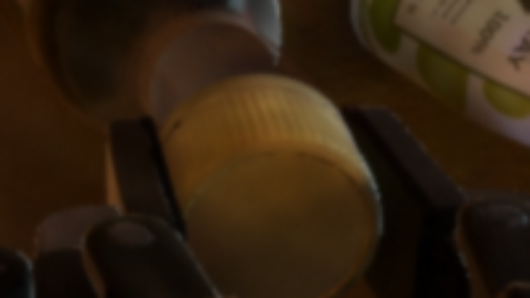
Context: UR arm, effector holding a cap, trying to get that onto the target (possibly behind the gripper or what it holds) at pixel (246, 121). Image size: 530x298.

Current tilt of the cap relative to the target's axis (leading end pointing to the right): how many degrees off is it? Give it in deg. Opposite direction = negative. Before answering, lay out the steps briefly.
Leading end at [249, 167]
20 mm back along its center line: [274, 239]
If it were straight, that would be at [296, 222]
The difference has a component of 19.9 px to the left
At about 6.64 px/mm, that's 19.9 / 6.64 = 3.0 mm
Its rear end leans asin(3.0 / 20) = 9° that way, so its leading end points to the right
=> 9
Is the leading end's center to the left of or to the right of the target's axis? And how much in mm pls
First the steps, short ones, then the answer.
Leading end at [249, 167], target at [246, 121]
Gap along the axis ≈ 14.4 mm
Pushed straight on, it lands at [221, 135]
Its miss has a component of 24.9 px to the left
Scale that way ≈ 5.5 px/mm
Offset = 24.9 / 5.5 = 4.5 mm
=> 4.5 mm left
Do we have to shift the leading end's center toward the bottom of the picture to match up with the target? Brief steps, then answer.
Leading end at [249, 167], target at [246, 121]
Gap along the axis ≈ 14.4 mm
Pushed straight on, it lands at [221, 135]
Its miss has a component of 11.8 px toward the bottom of the picture
Scale that way ≈ 5.35 px/mm
Offset = 11.8 / 5.35 = 2.2 mm
=> no
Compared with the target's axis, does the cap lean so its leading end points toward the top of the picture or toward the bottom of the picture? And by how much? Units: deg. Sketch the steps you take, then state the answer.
Leading end at [249, 167]
20 mm back along its center line: [274, 239]
If it were straight, that would be at [296, 222]
The difference has a component of 15.6 px toward the bottom of the picture
At about 6.29 px/mm, that's 15.6 / 6.29 = 2.5 mm
Its rear end leans asin(2.5 / 20) = 7° that way, so its leading end points toward the top of the picture
=> 7° up
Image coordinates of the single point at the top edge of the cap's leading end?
[257, 73]
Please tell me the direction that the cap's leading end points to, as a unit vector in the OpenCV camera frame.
[-0.02, -0.44, 0.90]
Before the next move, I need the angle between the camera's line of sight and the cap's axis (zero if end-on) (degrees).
33
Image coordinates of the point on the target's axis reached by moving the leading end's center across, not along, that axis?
[276, 153]
